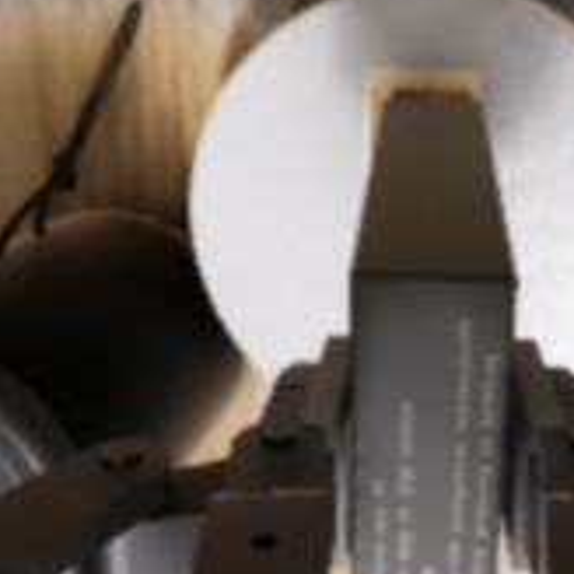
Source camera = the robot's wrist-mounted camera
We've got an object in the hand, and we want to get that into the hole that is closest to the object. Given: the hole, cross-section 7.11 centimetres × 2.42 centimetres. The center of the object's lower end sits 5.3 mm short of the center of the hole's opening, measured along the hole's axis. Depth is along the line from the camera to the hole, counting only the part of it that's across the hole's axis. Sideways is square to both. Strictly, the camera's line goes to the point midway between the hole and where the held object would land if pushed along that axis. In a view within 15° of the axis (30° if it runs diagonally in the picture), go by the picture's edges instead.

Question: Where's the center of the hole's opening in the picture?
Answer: (420, 234)
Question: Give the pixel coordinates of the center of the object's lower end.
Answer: (428, 240)
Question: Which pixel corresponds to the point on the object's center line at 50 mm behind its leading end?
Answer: (427, 346)
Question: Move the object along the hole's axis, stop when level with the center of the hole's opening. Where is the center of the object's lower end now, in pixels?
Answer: (432, 234)
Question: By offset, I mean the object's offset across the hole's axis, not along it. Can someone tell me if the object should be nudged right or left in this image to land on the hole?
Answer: It should be nudged left.
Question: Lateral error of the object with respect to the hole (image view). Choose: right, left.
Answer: Right
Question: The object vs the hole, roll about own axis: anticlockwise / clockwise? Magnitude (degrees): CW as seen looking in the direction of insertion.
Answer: clockwise, 1 deg
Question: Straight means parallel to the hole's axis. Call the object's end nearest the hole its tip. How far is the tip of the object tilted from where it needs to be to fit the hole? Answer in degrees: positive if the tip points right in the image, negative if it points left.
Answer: -11°
